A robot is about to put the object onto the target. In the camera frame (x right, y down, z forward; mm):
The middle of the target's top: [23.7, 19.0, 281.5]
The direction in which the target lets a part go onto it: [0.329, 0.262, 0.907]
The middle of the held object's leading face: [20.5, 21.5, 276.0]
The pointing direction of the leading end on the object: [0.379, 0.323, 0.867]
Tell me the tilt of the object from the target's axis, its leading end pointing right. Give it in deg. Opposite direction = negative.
3
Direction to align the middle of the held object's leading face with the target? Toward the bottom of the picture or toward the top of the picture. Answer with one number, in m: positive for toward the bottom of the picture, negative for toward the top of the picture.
-0.0039
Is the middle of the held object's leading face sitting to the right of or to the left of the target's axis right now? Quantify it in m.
0.0014 m left
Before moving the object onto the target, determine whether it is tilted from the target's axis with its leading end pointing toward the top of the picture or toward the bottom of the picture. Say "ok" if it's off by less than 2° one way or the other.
Down
